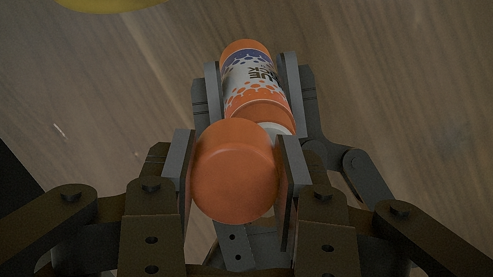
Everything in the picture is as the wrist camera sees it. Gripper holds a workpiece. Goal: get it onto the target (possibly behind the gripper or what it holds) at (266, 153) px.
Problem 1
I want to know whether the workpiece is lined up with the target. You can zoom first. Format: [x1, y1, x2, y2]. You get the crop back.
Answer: [130, 40, 360, 270]
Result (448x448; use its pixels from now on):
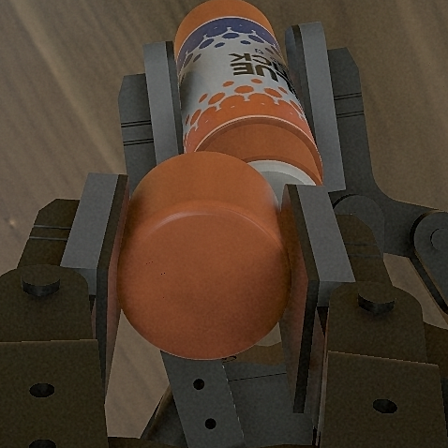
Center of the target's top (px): (265, 221)
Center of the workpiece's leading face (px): (203, 224)
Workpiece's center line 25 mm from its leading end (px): (203, 287)
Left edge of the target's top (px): (205, 232)
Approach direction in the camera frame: [-0.09, -0.47, 0.88]
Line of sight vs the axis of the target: 31 degrees
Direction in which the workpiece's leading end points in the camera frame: [-0.02, -0.35, 0.94]
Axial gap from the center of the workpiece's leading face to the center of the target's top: 8.6 mm
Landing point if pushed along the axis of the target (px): (200, 201)

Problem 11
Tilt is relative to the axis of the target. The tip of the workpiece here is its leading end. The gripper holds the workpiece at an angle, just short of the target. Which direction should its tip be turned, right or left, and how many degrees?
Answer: Left, 3 degrees

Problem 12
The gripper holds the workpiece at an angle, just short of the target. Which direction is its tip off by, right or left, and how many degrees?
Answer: Right, 3 degrees

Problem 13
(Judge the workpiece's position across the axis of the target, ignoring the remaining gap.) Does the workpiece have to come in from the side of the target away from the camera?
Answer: No

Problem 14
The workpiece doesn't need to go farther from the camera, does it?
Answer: Yes, it does.

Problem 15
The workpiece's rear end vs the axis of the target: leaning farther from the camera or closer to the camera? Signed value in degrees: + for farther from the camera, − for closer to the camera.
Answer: -8

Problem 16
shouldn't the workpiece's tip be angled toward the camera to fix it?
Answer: yes
